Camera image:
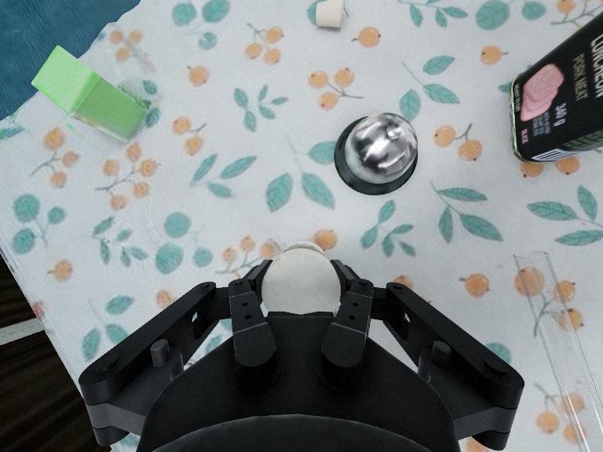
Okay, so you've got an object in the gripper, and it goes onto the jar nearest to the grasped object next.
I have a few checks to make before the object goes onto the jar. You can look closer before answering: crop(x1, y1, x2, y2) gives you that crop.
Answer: crop(200, 210, 360, 370)
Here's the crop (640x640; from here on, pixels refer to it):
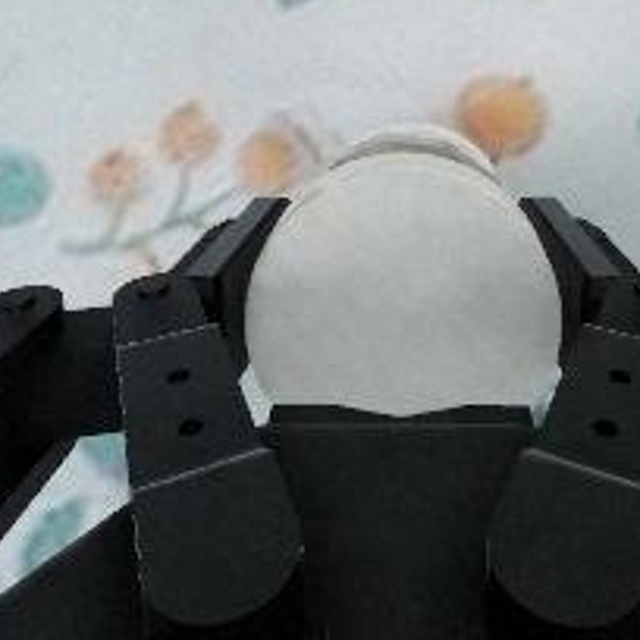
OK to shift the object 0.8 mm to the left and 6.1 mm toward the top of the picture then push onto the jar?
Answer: No. Swing the object's rear end 3° to the left and 7° toward the top of the picture, pivoting on its leading end. Then make that move, and guide it straight on.
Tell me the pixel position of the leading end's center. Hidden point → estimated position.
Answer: (403, 295)
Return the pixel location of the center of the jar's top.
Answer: (401, 257)
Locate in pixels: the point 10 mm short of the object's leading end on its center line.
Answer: (403, 319)
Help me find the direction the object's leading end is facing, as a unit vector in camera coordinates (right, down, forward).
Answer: [0.01, -0.08, 1.00]
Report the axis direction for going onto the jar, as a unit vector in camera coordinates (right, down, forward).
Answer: [0.06, 0.05, 1.00]
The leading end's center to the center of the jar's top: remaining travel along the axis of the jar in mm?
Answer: Unclear from nearly end-on: about 0 to 15 mm. A look from the side would help.
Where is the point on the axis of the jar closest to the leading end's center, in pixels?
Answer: (399, 262)
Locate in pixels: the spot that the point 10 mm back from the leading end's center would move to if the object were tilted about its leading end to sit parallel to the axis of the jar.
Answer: (399, 312)
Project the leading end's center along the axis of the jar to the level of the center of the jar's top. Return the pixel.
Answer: (405, 289)
